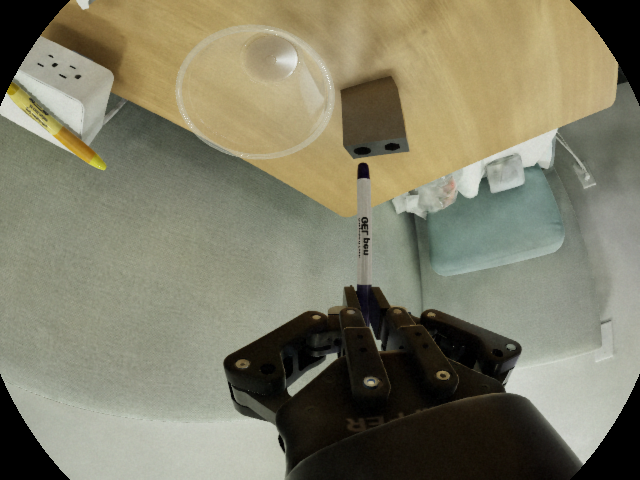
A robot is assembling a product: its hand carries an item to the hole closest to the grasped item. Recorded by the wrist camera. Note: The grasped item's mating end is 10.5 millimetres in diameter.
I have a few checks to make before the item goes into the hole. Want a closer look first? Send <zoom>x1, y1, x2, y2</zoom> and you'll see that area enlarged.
<zoom>300, 120, 400, 220</zoom>
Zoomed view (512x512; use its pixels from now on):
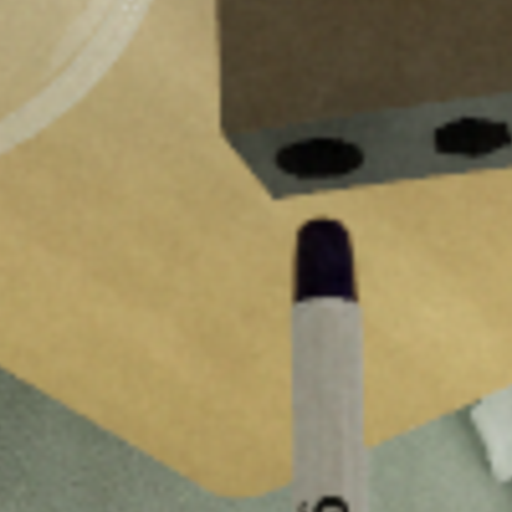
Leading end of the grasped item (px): (322, 221)
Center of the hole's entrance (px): (319, 159)
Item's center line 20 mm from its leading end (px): (326, 346)
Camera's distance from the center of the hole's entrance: 19.6 cm
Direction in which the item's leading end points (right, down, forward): [0.02, -0.99, 0.11]

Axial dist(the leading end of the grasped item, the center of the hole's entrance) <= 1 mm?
No
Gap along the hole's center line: 12.2 mm
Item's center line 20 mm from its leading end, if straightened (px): (328, 346)
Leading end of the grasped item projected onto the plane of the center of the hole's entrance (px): (318, 150)
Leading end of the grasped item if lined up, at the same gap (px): (323, 229)

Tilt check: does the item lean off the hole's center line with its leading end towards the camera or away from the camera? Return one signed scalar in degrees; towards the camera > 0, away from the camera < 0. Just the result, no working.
0

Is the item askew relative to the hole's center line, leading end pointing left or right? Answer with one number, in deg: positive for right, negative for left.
+1

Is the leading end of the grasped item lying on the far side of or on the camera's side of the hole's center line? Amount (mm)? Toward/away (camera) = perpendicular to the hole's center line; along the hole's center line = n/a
3.0 mm to the camera's side
